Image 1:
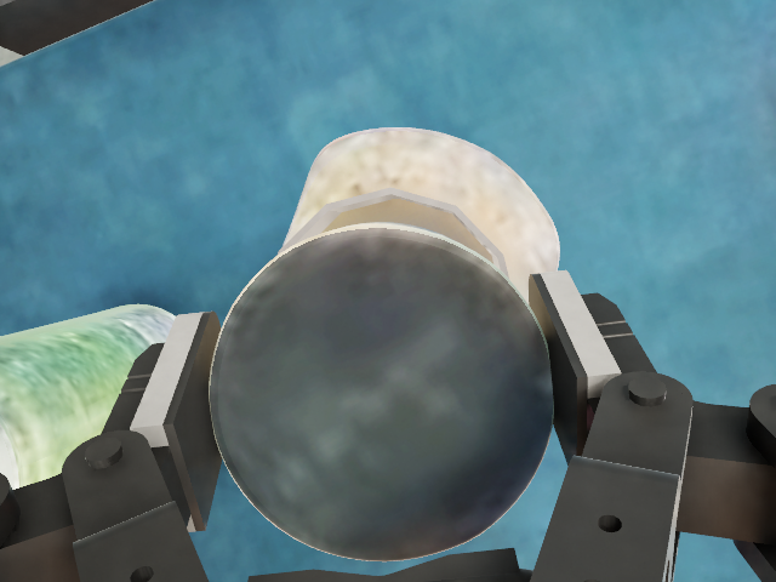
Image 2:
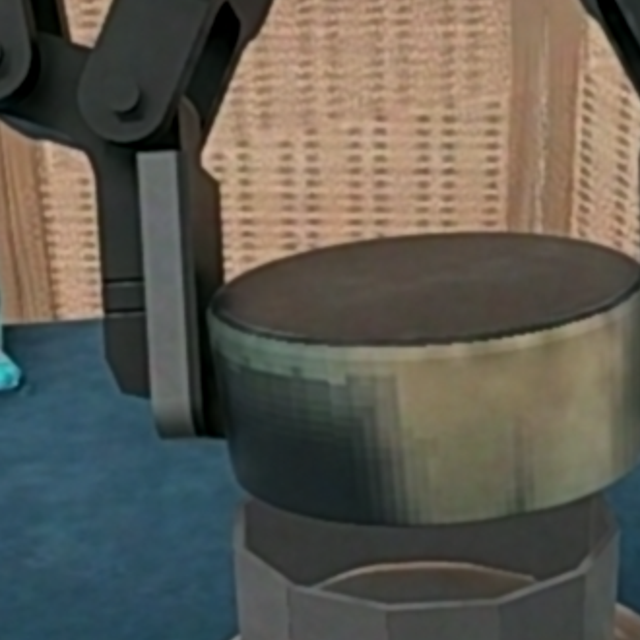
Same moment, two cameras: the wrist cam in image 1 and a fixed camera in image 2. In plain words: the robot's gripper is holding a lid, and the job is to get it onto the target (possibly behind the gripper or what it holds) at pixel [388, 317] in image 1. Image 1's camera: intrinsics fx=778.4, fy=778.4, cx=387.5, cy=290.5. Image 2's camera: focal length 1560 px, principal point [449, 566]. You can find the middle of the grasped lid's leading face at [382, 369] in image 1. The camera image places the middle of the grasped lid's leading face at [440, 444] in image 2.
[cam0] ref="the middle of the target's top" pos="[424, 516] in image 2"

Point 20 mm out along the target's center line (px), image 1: [381, 328]
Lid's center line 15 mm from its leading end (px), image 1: [381, 386]
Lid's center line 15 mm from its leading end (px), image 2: [432, 345]
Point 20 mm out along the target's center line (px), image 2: [422, 383]
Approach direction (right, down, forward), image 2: [0.00, 0.89, 0.46]
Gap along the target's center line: 6.9 mm
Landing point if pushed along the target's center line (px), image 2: [440, 487]
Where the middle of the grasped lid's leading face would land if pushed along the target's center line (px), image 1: [384, 363]
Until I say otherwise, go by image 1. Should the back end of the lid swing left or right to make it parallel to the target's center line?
Left
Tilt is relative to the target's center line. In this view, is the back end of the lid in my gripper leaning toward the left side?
No
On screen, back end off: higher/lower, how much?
Lower, 2°
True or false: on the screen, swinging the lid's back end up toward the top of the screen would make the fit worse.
False
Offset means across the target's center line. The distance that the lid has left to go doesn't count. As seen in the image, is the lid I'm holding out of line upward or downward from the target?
downward
